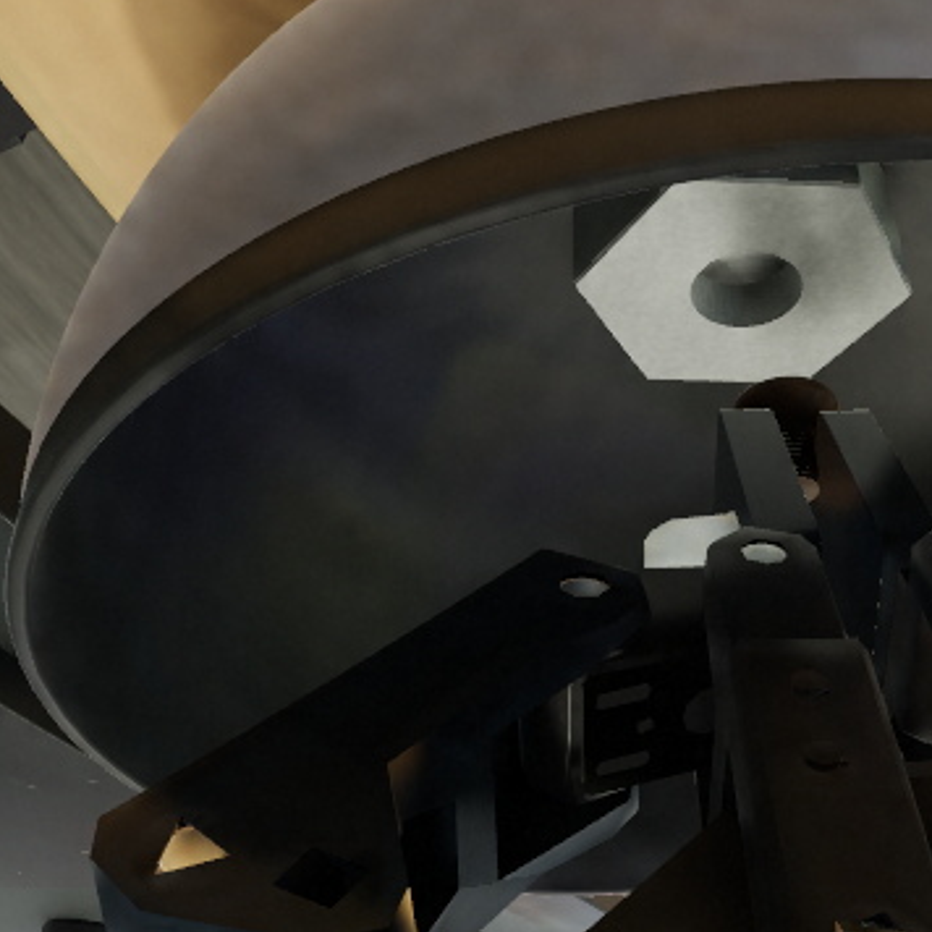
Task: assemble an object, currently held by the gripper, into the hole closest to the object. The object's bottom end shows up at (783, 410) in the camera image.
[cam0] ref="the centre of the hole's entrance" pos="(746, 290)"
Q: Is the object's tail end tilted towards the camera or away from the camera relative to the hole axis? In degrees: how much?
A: 4° towards
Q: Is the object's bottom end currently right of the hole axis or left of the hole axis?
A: Right
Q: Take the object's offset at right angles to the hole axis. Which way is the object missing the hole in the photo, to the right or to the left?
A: It's missing it to the right.
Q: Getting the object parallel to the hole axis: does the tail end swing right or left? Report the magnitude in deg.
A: 1° left
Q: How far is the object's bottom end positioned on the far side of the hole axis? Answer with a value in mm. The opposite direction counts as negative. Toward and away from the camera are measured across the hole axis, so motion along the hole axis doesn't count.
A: 8.4
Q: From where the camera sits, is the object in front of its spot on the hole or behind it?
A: behind
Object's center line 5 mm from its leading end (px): (787, 438)
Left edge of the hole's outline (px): (690, 297)
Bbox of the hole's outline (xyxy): [690, 252, 802, 327]
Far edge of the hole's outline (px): (751, 326)
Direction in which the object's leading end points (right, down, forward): [-0.02, -0.67, 0.74]
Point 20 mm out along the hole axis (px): (759, 404)
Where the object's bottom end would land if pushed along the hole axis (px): (773, 325)
